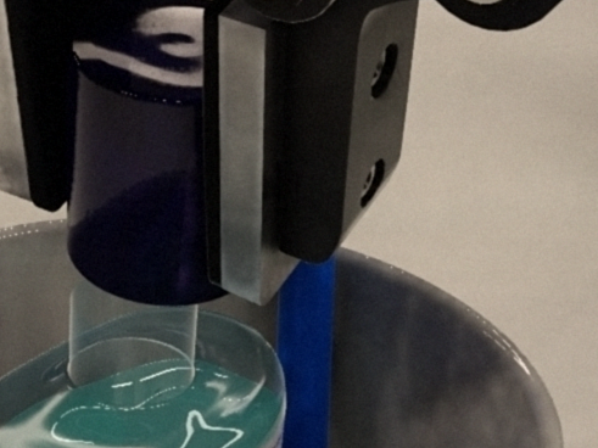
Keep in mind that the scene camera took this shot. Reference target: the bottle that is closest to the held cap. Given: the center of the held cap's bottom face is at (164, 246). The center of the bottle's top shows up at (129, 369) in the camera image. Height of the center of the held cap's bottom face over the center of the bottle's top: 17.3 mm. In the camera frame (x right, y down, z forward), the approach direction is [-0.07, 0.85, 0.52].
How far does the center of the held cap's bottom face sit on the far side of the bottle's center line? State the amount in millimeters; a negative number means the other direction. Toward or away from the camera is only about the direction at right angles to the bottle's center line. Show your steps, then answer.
Bottom at (164, 246), bottle at (129, 369)
Gap along the axis ≈ 17.3 mm
Pushed straight on, it lands at (157, 373)
Its miss has a component of 2.9 px nearer to the camera
Scale that way ≈ 4.4 px/mm
Offset = 2.9 / 4.4 = 0.7 mm
Answer: -0.7
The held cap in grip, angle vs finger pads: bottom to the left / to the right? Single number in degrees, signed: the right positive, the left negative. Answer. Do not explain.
0
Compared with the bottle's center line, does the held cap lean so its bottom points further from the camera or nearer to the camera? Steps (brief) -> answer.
If it were straight, the held cap would be seen about 63° from end-on
It's seen about 53° from end-on
Its back end leans 63 - 53 = 10° nearer to the camera, so its bottom points further from the camera
Answer: Further
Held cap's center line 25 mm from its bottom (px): (177, 54)
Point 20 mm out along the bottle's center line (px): (136, 221)
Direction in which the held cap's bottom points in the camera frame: [-0.08, 0.75, 0.65]
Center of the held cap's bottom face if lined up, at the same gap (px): (135, 242)
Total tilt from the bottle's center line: 9°
